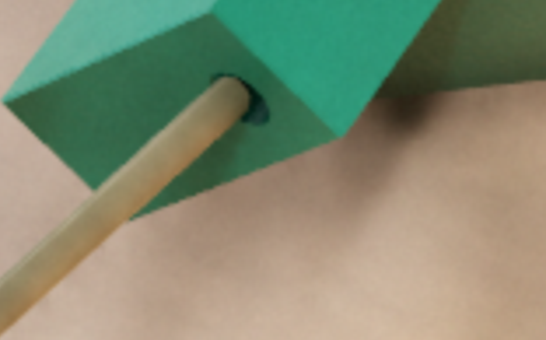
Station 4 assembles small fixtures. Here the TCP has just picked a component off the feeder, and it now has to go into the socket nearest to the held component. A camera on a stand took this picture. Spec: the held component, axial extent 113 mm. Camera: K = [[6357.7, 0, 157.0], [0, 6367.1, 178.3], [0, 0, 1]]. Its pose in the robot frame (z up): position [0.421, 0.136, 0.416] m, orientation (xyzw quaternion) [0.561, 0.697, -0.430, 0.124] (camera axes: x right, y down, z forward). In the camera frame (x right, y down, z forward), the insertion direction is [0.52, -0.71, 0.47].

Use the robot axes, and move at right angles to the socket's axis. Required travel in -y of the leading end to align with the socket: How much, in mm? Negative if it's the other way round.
1.1

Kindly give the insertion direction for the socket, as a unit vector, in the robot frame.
[-0.96, 0.00, -0.30]

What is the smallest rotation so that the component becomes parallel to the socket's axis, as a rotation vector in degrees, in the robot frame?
[0, 12, 0]

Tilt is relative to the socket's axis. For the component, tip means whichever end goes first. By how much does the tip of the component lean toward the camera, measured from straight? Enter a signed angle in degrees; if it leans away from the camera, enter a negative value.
-7°

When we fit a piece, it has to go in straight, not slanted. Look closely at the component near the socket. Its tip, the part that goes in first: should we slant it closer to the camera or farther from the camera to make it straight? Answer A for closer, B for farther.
A

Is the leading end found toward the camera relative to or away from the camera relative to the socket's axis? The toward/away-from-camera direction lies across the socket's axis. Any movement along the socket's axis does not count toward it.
Toward

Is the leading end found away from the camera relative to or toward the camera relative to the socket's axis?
Toward

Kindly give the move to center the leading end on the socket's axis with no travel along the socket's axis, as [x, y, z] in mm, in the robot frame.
[0.5, -1.1, -1.5]

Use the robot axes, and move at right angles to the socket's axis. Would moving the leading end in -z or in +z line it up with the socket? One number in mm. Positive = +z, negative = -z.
-1.5

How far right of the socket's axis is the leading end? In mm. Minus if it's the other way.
-0.7

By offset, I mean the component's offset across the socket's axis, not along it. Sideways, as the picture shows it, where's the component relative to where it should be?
Too far left

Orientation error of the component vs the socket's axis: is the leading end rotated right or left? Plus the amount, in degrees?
9° right

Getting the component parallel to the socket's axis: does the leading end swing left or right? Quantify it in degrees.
9° left
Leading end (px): (236, 91)
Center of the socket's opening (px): (239, 99)
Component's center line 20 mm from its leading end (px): (110, 206)
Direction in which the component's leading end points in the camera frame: [0.61, -0.56, 0.56]

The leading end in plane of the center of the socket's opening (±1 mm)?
Yes
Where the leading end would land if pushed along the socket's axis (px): (239, 87)
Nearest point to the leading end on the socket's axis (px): (237, 102)
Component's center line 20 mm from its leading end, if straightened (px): (129, 238)
